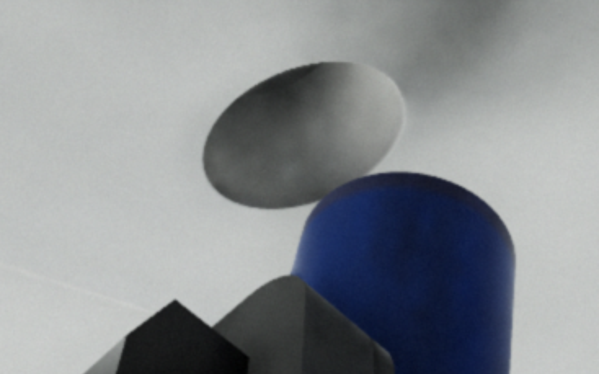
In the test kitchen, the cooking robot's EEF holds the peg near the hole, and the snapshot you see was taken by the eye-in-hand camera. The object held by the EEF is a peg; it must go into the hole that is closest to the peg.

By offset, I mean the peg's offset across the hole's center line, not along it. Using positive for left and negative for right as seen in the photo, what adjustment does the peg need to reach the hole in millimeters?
+4 mm
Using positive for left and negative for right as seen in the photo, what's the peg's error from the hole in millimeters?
-4 mm
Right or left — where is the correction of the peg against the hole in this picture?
Left
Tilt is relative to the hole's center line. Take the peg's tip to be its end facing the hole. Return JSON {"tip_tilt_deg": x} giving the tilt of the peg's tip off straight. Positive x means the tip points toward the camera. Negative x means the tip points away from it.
{"tip_tilt_deg": -22.0}
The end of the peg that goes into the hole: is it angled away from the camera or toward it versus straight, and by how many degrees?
Away from the camera, 22.0°
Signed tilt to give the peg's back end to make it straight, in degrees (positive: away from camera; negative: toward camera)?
+22.0°
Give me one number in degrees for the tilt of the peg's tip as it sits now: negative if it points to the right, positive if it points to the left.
-21.1°
